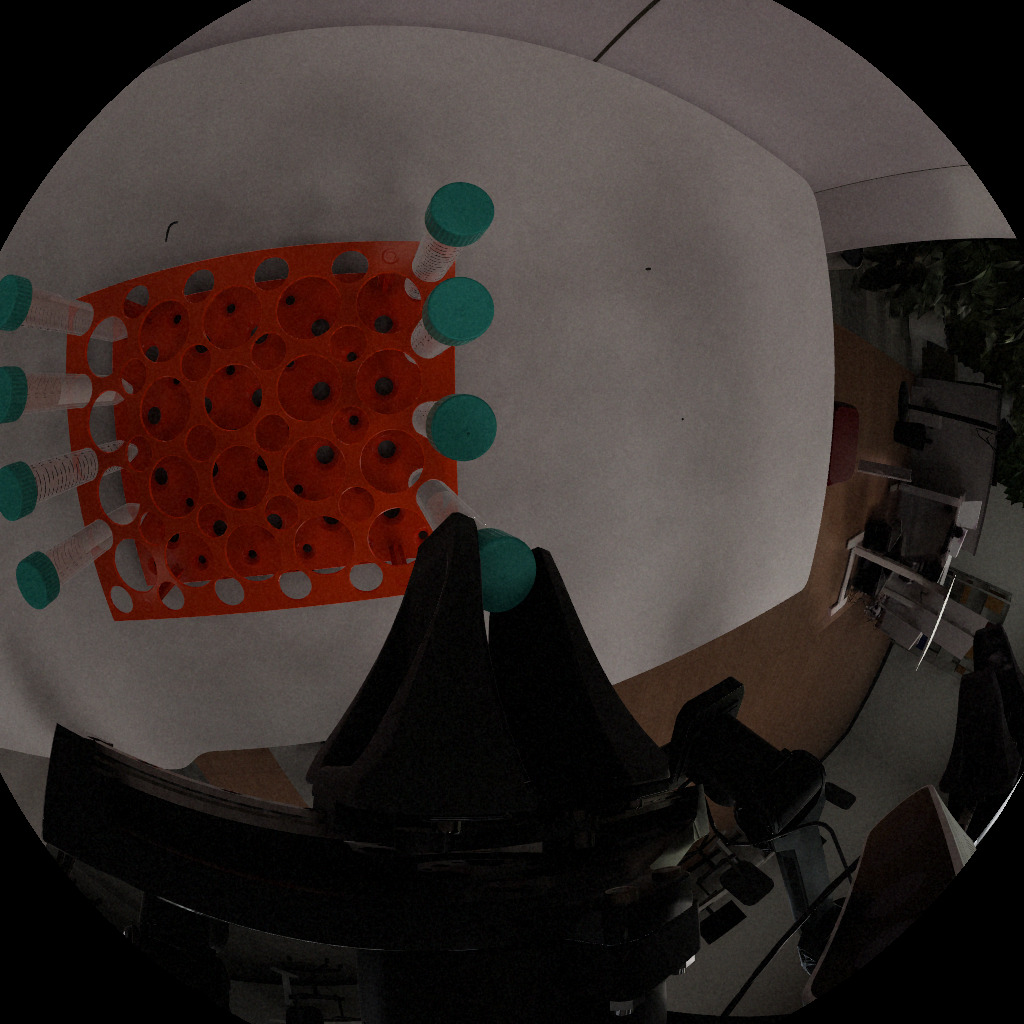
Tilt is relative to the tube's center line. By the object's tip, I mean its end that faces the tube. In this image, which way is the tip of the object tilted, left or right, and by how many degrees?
Left, 8 degrees
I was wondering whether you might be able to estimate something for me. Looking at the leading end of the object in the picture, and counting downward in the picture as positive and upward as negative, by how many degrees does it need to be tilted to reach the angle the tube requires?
-6°
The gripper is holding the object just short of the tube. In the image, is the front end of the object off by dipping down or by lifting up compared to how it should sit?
down
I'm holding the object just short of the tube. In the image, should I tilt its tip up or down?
Up
